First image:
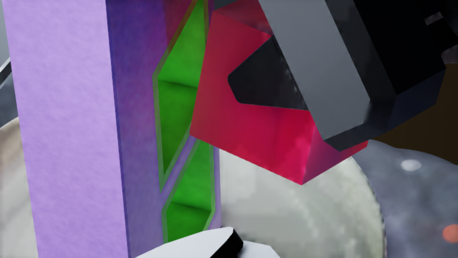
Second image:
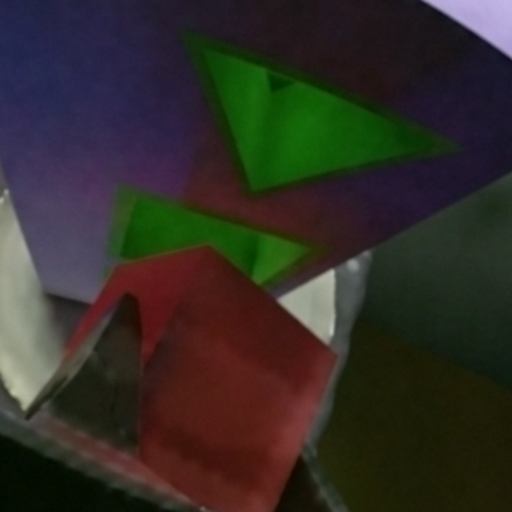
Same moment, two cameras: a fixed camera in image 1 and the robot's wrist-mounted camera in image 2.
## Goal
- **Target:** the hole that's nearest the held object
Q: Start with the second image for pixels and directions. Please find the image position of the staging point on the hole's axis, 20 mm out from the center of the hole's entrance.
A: [190, 312]
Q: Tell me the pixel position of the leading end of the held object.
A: [221, 306]
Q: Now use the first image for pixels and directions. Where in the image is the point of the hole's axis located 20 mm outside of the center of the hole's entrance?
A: [233, 94]
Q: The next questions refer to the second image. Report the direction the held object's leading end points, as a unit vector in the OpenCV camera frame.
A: [0.42, -0.85, 0.30]
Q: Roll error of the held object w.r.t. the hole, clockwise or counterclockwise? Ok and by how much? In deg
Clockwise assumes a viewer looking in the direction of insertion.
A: 22° clockwise
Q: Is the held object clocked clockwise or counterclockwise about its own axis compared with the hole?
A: clockwise
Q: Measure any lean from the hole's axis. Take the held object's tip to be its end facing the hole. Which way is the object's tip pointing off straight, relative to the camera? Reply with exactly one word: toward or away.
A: away
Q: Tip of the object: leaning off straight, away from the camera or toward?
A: Away
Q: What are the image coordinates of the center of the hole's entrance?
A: [203, 252]
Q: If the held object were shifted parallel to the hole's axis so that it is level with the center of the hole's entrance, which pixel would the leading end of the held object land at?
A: [233, 242]
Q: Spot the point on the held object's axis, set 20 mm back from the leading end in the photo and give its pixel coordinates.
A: [189, 370]
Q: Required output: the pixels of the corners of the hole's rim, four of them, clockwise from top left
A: [134, 197], [311, 248], [249, 290], [119, 256]
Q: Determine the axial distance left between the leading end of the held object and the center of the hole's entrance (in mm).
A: 19.5
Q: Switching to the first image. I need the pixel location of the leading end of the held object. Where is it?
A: [235, 57]
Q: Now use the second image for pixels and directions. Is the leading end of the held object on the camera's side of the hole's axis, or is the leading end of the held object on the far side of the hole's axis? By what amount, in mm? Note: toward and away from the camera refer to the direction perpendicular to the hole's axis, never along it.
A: 12.6 mm to the camera's side
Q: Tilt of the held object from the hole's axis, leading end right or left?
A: right
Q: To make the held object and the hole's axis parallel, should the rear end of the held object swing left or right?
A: right
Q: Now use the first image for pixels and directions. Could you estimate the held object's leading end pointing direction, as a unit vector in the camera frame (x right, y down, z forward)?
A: [-0.82, -0.37, 0.43]
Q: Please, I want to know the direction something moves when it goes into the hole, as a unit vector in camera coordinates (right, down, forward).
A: [-0.95, -0.21, 0.24]
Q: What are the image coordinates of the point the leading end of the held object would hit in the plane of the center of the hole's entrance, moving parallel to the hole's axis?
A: [187, 46]
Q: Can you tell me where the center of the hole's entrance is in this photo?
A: [183, 83]
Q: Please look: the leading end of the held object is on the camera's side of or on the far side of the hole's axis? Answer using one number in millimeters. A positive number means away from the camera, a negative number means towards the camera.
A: -5.9
